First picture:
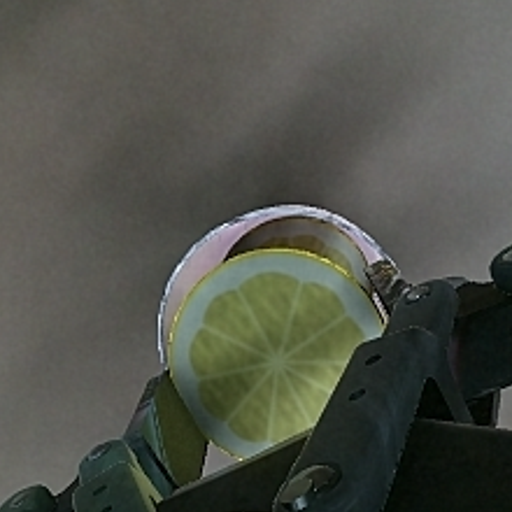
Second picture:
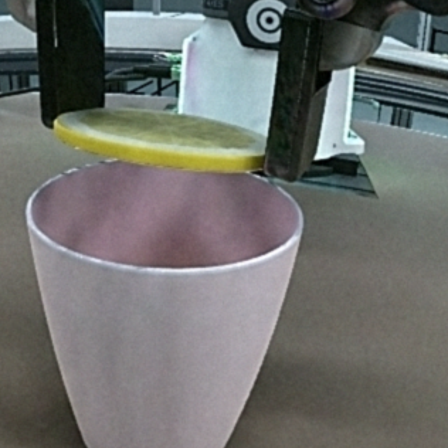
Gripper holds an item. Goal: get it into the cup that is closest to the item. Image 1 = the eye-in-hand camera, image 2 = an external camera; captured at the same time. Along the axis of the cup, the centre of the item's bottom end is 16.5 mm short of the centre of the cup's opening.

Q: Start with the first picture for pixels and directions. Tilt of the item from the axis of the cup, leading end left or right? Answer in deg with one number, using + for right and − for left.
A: 3
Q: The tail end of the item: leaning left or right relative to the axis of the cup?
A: Left
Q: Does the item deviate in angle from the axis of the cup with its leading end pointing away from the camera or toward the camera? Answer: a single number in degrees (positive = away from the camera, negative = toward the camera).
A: 7
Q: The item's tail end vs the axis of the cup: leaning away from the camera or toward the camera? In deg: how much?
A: 7° toward
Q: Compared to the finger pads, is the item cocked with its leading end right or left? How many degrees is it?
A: Unclear from this view: somewhere between 28° left and 10° right. A closer look or another angle would help.
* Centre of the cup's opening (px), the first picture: (286, 340)
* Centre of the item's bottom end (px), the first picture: (279, 359)
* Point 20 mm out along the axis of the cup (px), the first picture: (280, 364)
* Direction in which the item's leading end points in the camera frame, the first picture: [0.17, -0.09, 0.98]
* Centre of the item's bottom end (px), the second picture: (166, 141)
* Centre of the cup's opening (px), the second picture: (165, 200)
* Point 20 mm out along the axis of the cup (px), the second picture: (167, 129)
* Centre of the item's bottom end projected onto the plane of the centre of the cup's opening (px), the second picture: (164, 199)
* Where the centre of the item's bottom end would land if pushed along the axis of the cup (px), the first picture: (283, 339)
